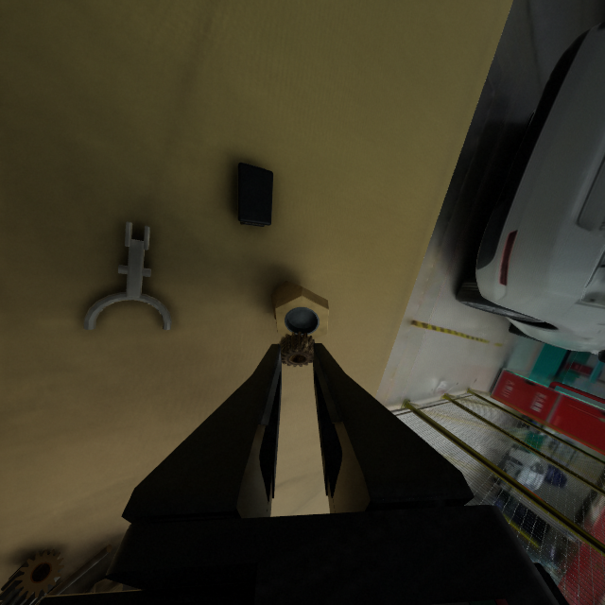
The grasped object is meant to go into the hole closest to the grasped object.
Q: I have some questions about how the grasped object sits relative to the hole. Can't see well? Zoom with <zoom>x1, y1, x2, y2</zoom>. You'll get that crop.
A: <zoom>270, 270, 370, 370</zoom>
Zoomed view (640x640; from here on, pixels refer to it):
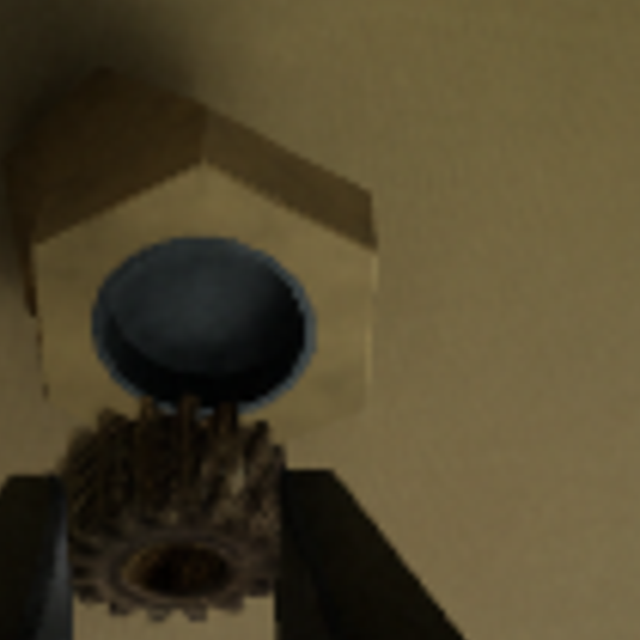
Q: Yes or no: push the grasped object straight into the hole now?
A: No. Swing the grasped object's tail end 6 degrees left and 14 degrees closer to the camera, pivoting on its leading end. Shift the grasped object 1.8 mm right. Then slide it straight in.
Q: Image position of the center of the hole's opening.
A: [203, 331]
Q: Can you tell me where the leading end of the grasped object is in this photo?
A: [171, 463]
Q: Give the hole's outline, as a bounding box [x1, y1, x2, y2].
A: [101, 245, 305, 411]
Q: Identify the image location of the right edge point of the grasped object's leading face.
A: [284, 464]
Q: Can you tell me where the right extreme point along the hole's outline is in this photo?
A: [305, 342]
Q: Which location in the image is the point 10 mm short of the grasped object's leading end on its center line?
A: [173, 561]
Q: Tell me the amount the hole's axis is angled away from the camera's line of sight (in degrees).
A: 36 degrees
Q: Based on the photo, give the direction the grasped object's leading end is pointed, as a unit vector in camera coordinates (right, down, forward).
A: [-0.04, -0.71, 0.70]
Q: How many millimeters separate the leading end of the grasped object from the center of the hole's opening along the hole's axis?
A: 21.2 mm
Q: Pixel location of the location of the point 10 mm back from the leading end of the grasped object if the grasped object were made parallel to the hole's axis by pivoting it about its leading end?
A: [162, 542]
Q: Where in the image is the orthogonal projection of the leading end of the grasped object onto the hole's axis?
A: [190, 467]
